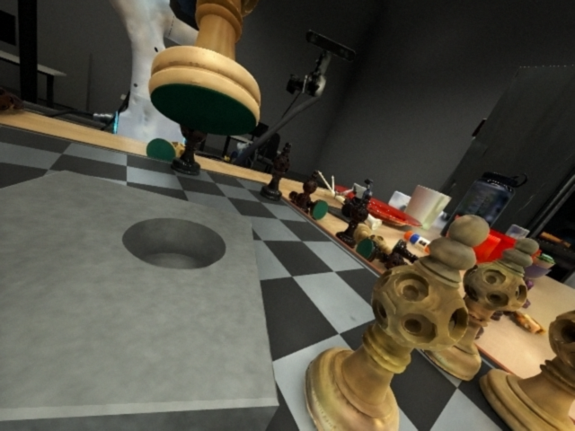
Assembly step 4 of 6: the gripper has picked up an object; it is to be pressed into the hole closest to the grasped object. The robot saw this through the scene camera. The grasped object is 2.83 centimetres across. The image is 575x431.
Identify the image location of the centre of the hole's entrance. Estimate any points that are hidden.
(180, 239)

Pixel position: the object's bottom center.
(207, 116)

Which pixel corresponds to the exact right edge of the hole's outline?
(226, 246)

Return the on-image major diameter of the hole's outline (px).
104 px

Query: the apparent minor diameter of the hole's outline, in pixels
50 px

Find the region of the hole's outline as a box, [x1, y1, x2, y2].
[122, 217, 225, 269]

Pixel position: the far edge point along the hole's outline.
(185, 219)

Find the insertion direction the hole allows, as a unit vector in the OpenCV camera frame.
[-0.36, 0.88, 0.31]

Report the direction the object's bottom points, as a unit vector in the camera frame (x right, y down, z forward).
[-0.10, 0.99, -0.02]

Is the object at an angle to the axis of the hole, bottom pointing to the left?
No

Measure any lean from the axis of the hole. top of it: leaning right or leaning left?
left

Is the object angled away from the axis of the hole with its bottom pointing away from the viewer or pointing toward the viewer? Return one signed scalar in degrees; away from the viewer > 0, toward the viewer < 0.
-24

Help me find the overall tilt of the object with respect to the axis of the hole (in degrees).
25°
